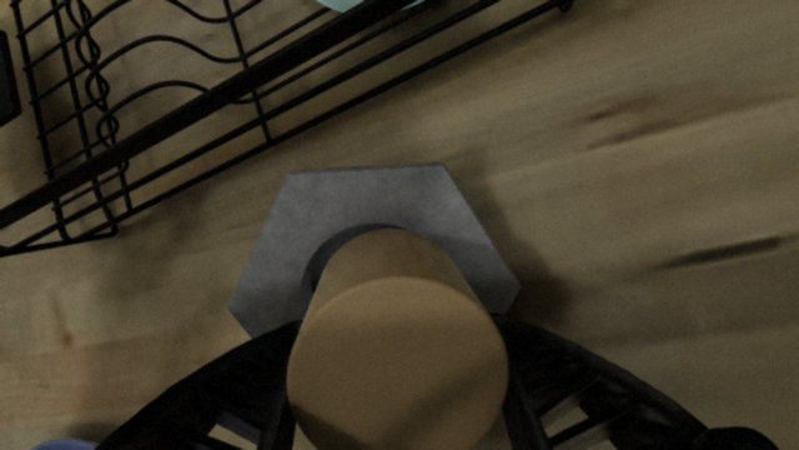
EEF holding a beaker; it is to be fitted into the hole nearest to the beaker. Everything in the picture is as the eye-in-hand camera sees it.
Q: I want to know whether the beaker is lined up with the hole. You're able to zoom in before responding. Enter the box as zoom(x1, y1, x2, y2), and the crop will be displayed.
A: zoom(180, 120, 470, 410)
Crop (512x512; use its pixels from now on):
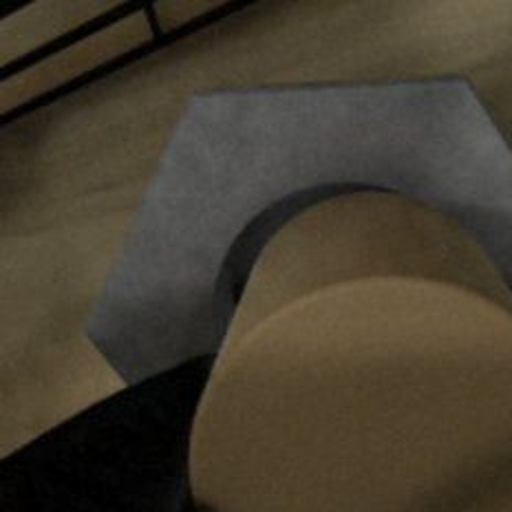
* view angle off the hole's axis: 21°
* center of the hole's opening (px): (346, 312)
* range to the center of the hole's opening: 16.0 cm
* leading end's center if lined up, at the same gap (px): (346, 317)
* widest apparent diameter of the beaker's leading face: 255 px
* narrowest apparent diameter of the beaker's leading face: 238 px

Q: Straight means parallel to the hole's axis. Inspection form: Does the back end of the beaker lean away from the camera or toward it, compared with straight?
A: The back end leans 2° away from the camera.

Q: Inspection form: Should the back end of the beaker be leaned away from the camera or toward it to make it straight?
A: The back end should be leaned 2° toward the camera.
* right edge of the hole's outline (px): (478, 312)
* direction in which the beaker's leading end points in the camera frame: [-0.07, -0.20, 0.98]
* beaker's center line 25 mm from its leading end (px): (378, 365)
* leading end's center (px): (372, 314)
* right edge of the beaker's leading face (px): (498, 312)
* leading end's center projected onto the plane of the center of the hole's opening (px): (372, 309)
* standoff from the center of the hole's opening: 0.0031 m

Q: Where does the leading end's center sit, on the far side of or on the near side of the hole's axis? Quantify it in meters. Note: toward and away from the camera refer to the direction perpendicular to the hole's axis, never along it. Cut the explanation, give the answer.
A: near side, 0.0008 m

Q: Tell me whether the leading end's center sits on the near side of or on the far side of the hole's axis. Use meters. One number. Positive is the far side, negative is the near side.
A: -0.0008

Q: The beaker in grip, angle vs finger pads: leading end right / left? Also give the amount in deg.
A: left, 1°
